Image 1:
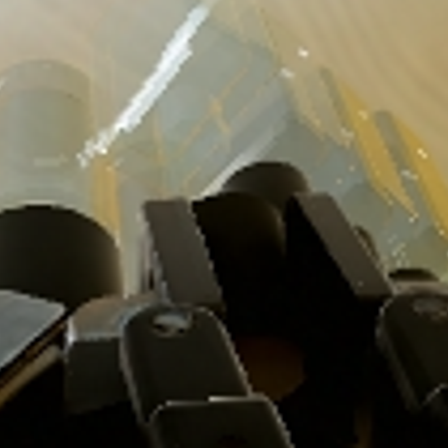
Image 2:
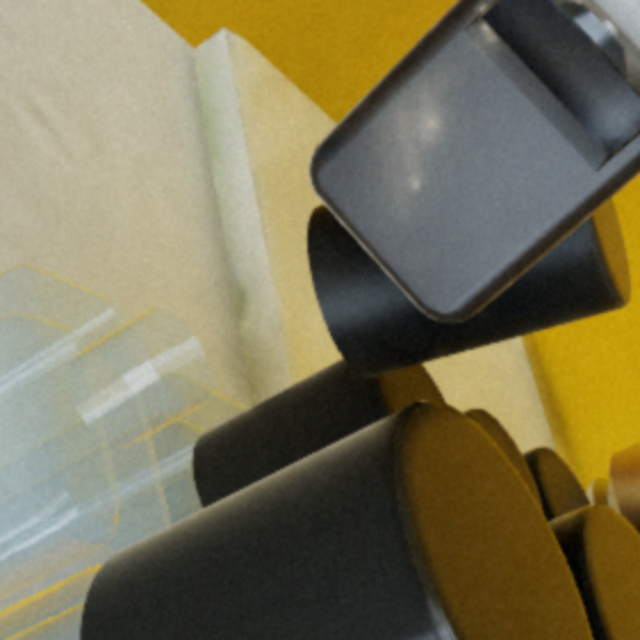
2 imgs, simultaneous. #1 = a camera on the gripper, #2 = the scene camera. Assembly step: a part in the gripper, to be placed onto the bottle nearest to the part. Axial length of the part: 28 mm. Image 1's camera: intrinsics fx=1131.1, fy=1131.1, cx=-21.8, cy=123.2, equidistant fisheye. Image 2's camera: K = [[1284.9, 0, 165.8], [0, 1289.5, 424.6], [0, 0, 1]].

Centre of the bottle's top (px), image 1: (194, 149)
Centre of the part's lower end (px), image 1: (223, 233)
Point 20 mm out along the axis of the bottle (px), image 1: (207, 216)
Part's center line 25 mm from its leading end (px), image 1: (245, 360)
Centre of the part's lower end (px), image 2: (346, 291)
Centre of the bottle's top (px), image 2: (178, 356)
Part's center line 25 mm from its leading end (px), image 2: (579, 218)
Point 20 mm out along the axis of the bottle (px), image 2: (321, 272)
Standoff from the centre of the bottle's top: 20 mm
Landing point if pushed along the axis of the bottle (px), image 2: (202, 373)
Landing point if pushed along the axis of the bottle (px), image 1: (209, 163)
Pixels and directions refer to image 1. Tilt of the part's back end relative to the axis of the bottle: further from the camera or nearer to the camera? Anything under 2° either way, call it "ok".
Further
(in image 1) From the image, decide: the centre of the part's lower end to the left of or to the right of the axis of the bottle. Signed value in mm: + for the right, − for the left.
2
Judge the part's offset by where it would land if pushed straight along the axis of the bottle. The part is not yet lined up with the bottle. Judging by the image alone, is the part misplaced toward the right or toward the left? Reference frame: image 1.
Toward the right
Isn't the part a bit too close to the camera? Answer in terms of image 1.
No
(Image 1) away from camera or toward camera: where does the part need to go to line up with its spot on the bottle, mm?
toward camera, 4 mm
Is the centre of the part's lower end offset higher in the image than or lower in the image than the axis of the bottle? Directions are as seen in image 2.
Lower
